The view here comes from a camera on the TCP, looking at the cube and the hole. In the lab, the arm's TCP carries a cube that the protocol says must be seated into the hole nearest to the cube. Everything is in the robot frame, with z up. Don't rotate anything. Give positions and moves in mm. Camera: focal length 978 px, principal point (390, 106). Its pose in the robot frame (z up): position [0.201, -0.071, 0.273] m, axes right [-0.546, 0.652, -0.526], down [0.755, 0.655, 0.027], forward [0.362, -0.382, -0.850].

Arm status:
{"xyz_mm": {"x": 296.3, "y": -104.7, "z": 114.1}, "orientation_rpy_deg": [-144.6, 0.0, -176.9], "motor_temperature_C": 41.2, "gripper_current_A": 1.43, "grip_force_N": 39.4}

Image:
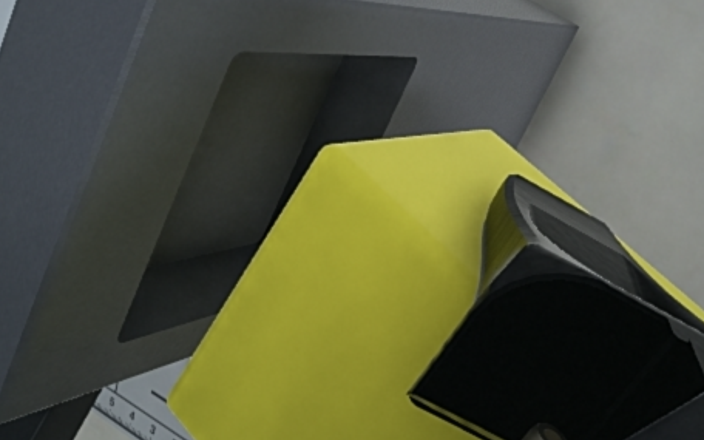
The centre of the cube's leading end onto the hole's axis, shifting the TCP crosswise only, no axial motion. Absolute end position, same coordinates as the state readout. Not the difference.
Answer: {"x": 293.0, "y": -105.4, "z": 113.6}
